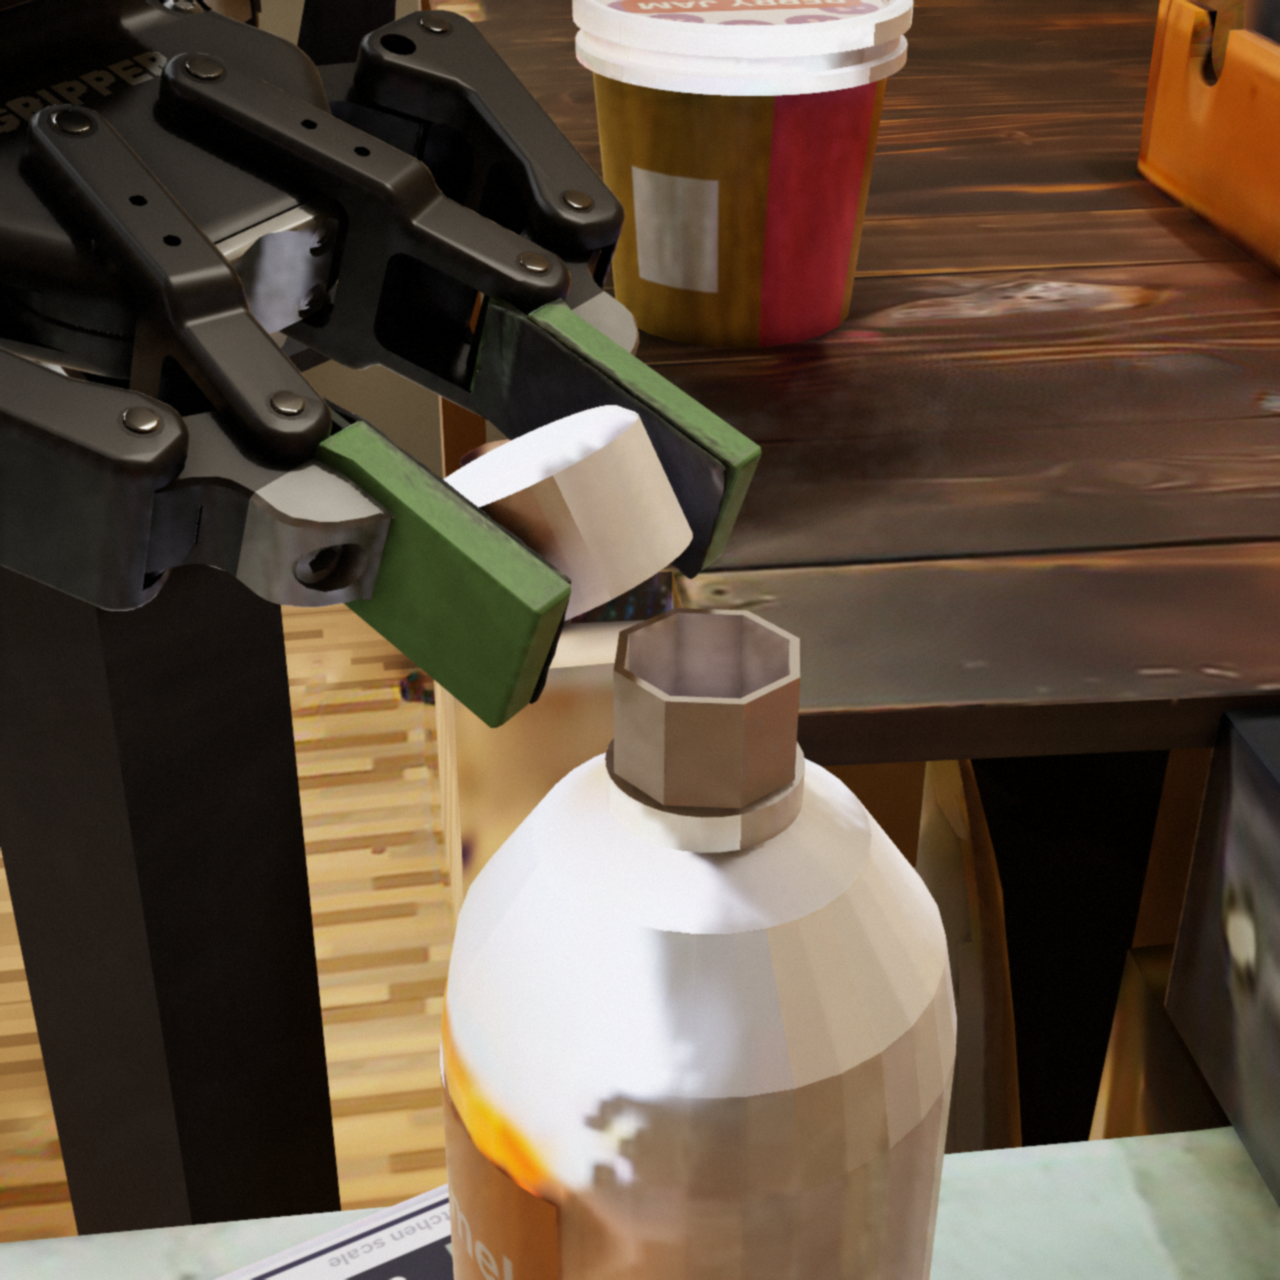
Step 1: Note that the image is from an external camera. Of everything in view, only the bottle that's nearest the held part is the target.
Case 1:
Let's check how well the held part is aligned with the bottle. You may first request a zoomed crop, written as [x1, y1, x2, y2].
[270, 160, 1020, 910]
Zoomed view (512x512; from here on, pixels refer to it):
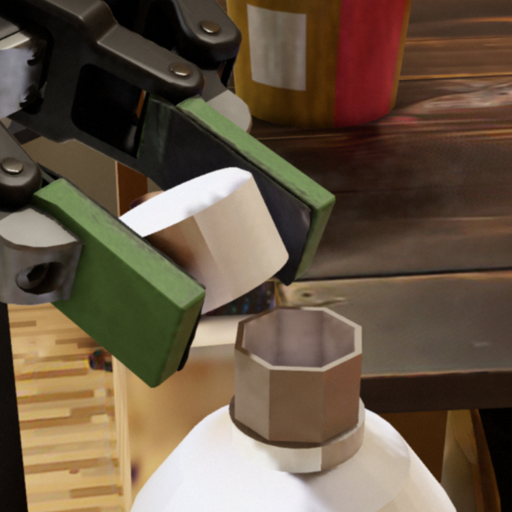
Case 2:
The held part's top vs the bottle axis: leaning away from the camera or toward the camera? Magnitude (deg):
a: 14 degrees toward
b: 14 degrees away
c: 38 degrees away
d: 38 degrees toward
b
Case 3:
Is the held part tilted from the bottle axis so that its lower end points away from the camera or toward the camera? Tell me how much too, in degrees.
toward, 14 degrees
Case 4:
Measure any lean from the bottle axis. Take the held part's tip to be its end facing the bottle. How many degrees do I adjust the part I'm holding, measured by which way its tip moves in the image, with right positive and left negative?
-25°
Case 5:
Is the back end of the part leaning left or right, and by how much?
Left, 25°
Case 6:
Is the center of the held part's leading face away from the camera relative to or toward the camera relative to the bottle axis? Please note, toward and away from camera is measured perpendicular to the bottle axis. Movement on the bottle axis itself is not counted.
away
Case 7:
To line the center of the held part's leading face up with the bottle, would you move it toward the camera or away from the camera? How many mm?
toward, 5 mm
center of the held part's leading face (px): (215, 288)
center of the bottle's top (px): (298, 337)
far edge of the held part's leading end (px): (224, 266)
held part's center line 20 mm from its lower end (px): (173, 200)
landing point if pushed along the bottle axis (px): (215, 323)
